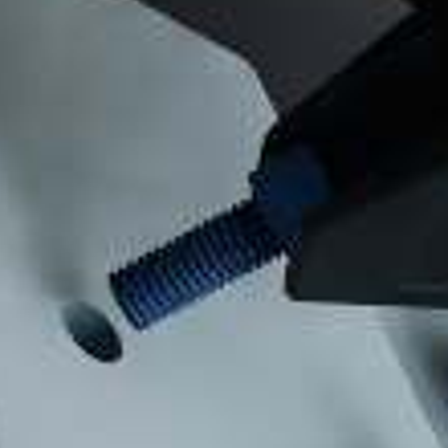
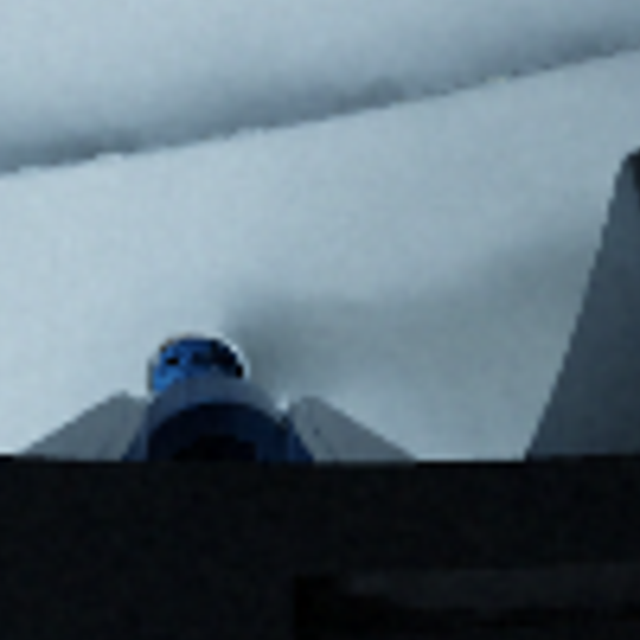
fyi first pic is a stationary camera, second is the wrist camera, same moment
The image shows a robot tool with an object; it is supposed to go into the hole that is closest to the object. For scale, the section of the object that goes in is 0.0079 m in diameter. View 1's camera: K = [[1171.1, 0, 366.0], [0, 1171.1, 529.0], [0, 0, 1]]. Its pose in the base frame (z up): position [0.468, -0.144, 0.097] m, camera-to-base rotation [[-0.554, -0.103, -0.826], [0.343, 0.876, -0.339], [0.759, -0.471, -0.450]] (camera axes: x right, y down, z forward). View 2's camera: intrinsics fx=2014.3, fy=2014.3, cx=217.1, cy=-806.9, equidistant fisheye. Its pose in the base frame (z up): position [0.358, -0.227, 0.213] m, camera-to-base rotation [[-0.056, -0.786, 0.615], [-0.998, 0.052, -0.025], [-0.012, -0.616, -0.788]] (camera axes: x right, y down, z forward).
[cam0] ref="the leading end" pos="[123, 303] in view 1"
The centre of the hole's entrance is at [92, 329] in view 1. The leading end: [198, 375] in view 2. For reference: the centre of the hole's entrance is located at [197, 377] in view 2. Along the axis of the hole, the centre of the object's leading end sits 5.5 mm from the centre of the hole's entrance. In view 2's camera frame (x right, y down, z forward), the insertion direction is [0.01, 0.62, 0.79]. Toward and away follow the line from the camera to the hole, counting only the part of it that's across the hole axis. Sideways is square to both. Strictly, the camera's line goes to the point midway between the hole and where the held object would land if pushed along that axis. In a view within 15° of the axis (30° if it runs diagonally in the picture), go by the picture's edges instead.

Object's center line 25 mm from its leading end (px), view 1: [310, 202]
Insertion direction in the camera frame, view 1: [-0.76, 0.47, 0.45]
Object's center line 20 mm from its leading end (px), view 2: [211, 443]
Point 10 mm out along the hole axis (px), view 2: [194, 369]
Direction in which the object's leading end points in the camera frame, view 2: [-0.06, 0.29, 0.95]
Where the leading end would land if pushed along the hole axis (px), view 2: [199, 379]
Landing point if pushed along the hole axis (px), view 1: [93, 328]
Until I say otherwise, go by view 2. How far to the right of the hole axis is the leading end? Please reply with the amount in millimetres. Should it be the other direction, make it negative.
0
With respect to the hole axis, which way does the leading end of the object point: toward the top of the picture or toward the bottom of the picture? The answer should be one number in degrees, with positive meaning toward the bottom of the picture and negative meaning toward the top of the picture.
-21
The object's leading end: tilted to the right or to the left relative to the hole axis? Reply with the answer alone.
Left
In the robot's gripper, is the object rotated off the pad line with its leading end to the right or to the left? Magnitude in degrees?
Left, 4°
